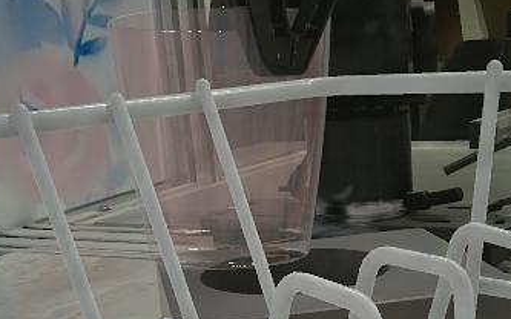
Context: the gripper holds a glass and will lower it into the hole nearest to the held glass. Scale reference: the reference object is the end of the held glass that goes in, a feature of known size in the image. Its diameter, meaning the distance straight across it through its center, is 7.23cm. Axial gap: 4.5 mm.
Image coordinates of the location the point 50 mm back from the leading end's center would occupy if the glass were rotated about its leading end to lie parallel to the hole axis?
[219, 130]
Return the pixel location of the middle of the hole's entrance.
[295, 269]
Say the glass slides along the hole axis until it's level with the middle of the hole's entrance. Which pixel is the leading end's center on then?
[232, 269]
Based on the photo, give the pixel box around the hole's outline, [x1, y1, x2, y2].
[199, 248, 390, 294]
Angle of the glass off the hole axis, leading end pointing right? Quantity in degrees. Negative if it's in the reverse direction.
-2
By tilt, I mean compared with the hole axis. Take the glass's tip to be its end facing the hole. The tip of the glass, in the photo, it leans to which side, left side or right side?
left
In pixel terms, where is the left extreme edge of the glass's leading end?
[153, 261]
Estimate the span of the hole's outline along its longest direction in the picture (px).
192 px
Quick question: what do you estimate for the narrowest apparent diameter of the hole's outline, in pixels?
45 px
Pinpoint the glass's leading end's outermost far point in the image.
[232, 248]
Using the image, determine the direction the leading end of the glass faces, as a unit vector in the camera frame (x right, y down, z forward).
[0.04, 0.99, 0.16]
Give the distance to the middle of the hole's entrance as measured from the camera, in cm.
37.3 cm
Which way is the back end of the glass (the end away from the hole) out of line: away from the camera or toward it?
Away from the camera
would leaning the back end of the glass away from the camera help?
no
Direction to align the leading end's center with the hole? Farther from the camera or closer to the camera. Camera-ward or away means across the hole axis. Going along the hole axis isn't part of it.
closer
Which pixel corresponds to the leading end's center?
[231, 258]
